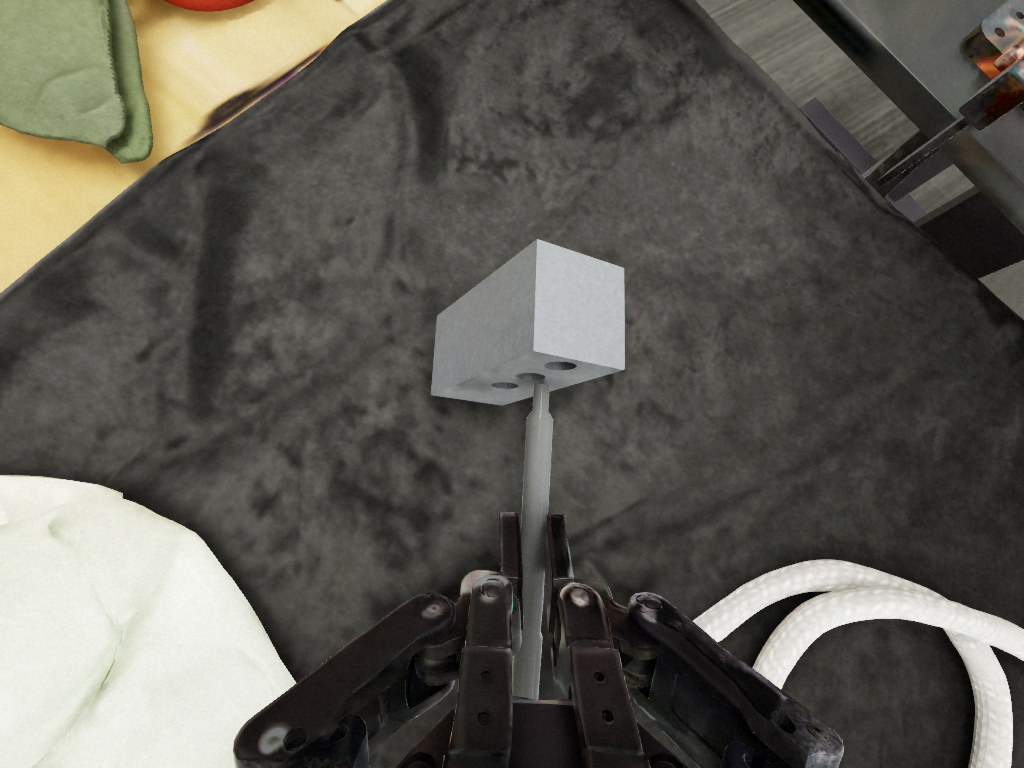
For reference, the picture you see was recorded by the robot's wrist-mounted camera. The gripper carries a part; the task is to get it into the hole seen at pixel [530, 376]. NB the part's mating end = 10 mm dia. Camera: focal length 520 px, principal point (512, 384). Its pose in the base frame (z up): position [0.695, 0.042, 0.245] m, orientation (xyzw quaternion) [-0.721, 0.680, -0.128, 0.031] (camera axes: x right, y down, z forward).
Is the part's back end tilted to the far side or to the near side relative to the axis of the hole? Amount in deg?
far side, 13°
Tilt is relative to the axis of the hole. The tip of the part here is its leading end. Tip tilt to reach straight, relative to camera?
13° away from the camera.
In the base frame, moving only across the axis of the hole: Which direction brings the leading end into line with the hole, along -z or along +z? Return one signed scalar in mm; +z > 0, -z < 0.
4.8
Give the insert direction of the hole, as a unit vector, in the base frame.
[1.00, 0.00, 0.00]
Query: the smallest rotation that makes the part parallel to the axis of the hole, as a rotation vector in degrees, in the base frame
[0, 13, -1]
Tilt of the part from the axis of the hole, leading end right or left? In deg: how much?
right, 1°
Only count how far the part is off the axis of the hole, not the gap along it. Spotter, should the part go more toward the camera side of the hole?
Yes
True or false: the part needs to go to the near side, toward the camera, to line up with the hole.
True
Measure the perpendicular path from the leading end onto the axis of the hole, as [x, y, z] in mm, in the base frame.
[0.0, 5.3, 4.8]
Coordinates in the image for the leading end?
(541, 383)
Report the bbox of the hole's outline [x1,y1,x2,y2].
[515, 372, 545, 380]
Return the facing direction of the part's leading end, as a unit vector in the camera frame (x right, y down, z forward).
[0.06, -1.00, -0.01]
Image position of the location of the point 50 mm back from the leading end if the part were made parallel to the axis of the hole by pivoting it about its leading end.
(537, 520)
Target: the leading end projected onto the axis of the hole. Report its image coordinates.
(530, 380)
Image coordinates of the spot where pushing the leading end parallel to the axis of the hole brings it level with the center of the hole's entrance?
(541, 380)
